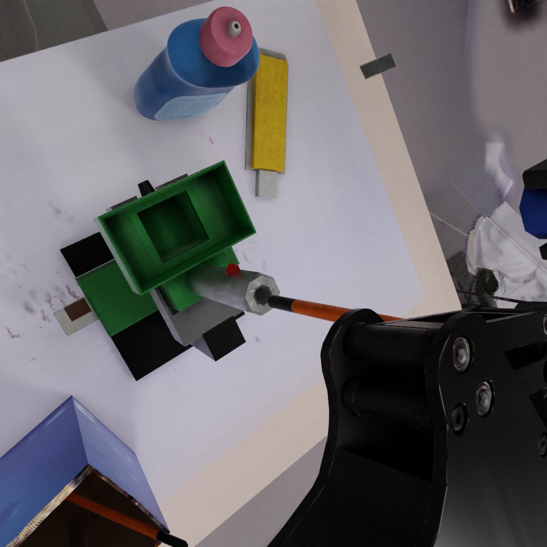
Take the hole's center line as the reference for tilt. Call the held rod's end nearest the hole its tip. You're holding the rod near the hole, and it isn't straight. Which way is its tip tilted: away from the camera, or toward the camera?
toward

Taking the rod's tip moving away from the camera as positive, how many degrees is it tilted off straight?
-2°

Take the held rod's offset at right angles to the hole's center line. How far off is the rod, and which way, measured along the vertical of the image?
2.3 mm toward the bottom

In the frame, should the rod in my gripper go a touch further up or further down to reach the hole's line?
up

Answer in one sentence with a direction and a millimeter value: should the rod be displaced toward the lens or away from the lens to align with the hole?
It should be displaced 2.8 mm toward the lens.

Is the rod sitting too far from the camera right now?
Yes

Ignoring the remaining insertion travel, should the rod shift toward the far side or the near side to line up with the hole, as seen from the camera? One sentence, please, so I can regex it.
It should shift toward the near side.
